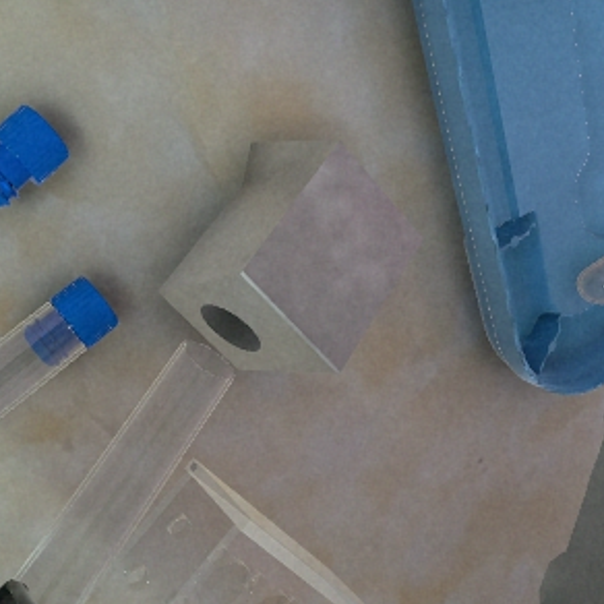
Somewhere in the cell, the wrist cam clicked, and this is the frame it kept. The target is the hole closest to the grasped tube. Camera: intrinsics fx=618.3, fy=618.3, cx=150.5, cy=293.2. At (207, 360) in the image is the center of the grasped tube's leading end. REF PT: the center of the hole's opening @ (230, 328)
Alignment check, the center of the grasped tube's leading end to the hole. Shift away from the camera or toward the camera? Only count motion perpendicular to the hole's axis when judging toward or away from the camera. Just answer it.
Toward
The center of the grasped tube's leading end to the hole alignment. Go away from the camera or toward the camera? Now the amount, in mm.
Toward, 5.8 mm
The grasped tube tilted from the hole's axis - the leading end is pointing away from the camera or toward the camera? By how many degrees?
Away, 3 degrees
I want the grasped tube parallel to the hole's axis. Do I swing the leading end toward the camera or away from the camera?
Toward
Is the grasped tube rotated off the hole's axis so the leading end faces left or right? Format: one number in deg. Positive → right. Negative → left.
-1
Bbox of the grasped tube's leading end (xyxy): [181, 340, 234, 380]
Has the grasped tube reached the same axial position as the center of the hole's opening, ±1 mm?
No
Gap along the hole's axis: 7.9 mm
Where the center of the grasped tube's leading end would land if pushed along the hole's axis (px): (225, 335)
